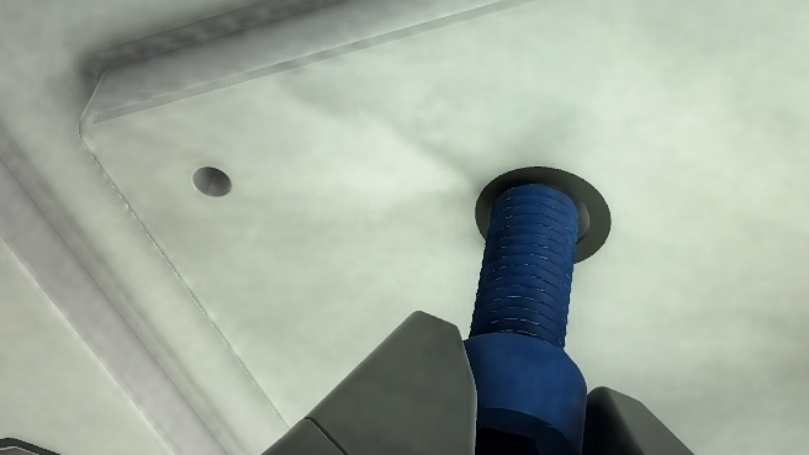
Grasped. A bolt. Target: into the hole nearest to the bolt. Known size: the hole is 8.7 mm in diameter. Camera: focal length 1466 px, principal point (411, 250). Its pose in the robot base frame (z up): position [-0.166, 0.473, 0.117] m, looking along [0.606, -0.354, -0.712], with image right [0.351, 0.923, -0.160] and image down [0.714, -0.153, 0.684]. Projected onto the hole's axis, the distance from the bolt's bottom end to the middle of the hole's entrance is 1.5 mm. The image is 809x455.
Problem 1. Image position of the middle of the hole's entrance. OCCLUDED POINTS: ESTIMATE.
(542, 219)
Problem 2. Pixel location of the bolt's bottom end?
(534, 216)
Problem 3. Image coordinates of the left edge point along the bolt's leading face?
(491, 210)
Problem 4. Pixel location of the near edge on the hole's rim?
(547, 183)
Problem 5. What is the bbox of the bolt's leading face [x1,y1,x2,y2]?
[491, 183, 579, 248]
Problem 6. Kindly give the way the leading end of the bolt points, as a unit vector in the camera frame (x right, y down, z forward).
[0.16, -0.69, 0.70]
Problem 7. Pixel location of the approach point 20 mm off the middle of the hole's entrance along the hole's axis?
(519, 378)
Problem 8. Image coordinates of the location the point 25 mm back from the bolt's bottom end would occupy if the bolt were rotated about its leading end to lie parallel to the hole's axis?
(503, 424)
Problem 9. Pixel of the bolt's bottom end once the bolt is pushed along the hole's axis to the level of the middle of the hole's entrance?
(536, 205)
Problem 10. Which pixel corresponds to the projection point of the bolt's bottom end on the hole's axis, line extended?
(541, 229)
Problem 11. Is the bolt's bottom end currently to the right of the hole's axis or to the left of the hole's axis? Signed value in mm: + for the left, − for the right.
+0.7
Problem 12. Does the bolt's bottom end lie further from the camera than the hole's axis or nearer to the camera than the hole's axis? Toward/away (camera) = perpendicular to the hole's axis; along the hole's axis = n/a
nearer
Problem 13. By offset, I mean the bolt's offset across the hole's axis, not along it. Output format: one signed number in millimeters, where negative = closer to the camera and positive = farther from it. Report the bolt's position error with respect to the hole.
-1.5
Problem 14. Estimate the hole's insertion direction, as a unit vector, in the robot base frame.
[0.00, 0.00, -1.00]
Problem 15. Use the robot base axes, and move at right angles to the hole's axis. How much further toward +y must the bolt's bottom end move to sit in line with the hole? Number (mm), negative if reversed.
+0.1
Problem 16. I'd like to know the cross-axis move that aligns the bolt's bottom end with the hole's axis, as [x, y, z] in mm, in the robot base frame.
[1.7, 0.1, 0.0]
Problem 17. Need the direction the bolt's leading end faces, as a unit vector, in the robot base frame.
[-0.01, 0.00, -1.00]
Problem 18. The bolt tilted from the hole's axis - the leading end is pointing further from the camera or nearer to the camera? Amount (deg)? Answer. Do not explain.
nearer, 0.6°
